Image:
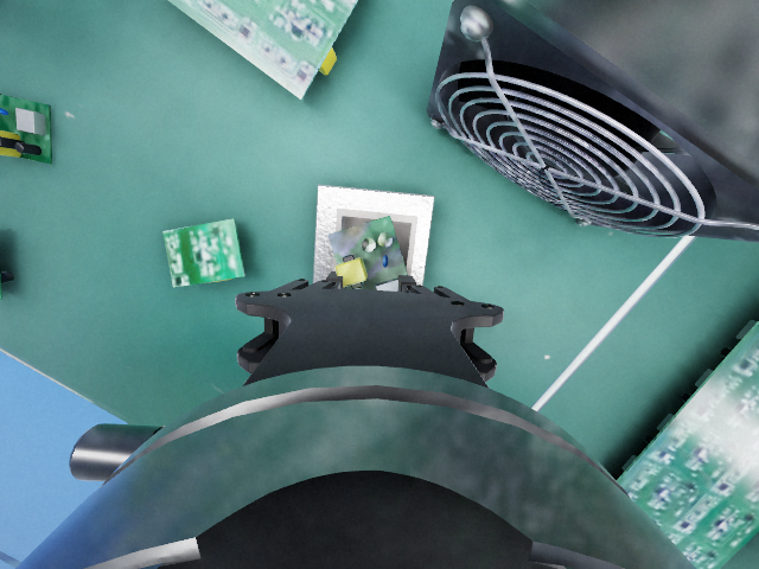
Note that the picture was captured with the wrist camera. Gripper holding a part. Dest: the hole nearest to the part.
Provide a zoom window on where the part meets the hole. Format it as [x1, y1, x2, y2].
[270, 200, 460, 390]
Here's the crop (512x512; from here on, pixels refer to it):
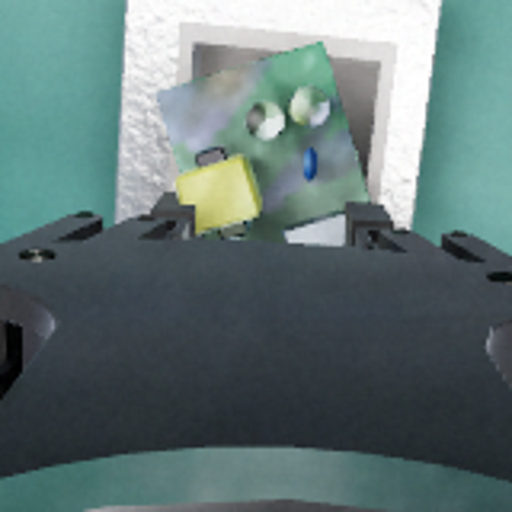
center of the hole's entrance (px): (275,172)
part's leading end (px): (273,178)
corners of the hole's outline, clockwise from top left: (193,41), (381,61), (353,297), (176,276)
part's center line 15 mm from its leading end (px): (273,183)
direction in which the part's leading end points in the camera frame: [-0.02, -0.12, 0.99]
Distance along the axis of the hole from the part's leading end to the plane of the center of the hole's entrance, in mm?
Can't tell exactly when looking along the axis: about 0 to 16 mm. A side view would help.
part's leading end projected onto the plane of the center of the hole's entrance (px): (276,172)
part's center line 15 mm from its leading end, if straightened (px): (265,192)
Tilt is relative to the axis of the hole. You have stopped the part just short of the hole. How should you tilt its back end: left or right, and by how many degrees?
Left, 5.5°
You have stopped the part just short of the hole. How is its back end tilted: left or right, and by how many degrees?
Right, 5.5°
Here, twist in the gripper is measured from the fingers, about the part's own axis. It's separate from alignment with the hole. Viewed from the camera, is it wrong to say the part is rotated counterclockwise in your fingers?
No
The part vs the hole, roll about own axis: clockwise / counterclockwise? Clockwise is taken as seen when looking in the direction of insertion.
counterclockwise
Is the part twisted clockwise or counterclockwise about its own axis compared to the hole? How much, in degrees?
counterclockwise, 22.8 deg
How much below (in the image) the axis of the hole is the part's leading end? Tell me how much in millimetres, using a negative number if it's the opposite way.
0.0
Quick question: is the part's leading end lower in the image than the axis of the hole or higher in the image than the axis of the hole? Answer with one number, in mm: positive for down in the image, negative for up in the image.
0.0
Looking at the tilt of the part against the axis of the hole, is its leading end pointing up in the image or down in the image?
down
